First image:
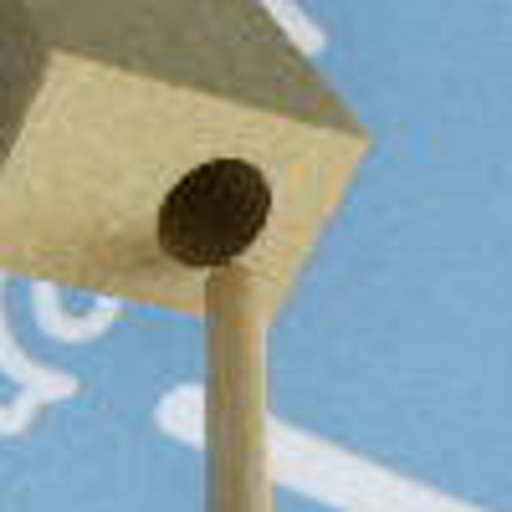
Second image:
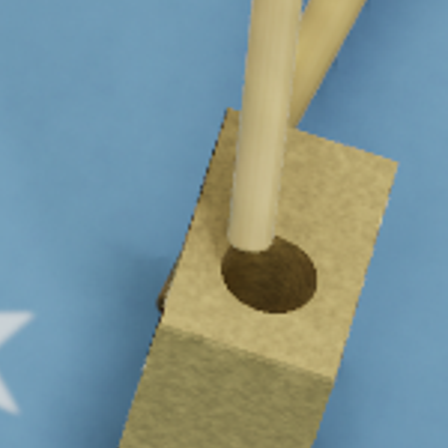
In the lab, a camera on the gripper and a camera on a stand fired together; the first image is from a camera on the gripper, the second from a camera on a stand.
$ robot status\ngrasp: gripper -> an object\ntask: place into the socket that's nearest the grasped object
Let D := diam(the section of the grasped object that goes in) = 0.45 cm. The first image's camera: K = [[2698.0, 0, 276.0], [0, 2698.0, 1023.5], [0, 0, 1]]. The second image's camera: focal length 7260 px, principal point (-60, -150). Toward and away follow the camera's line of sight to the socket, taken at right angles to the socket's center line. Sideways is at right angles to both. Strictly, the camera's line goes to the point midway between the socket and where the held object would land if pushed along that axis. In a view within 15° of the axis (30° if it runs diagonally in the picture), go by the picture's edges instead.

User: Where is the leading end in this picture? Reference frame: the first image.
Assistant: (233, 282)
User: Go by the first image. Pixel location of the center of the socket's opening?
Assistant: (214, 214)
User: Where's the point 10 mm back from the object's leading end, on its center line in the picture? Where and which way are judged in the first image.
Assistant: (234, 367)
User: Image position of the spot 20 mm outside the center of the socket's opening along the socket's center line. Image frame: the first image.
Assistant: (328, 374)
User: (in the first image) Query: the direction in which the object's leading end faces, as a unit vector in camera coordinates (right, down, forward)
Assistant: [-0.02, -0.78, 0.63]
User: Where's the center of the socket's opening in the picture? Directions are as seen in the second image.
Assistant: (269, 274)
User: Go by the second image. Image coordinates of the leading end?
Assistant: (249, 243)
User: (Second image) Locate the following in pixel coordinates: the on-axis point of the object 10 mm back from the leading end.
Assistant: (260, 149)
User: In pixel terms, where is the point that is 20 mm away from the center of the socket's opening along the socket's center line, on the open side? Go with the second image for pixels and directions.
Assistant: (313, 142)
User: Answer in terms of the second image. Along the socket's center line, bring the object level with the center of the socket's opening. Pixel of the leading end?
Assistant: (240, 273)
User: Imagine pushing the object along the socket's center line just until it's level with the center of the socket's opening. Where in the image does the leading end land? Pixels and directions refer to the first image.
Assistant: (209, 247)
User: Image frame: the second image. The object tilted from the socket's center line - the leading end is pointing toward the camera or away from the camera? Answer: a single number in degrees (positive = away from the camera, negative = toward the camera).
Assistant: -21
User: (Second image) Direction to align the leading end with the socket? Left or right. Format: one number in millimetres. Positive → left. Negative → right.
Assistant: -2.6
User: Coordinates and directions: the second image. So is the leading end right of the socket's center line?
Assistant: no
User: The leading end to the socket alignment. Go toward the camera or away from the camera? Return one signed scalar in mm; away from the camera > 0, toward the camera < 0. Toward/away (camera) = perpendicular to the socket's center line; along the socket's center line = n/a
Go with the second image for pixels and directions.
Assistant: 1.0
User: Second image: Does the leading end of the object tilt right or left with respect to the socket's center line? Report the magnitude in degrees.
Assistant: 10° right
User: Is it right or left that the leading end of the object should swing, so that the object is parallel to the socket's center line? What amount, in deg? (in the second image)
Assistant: 10° left
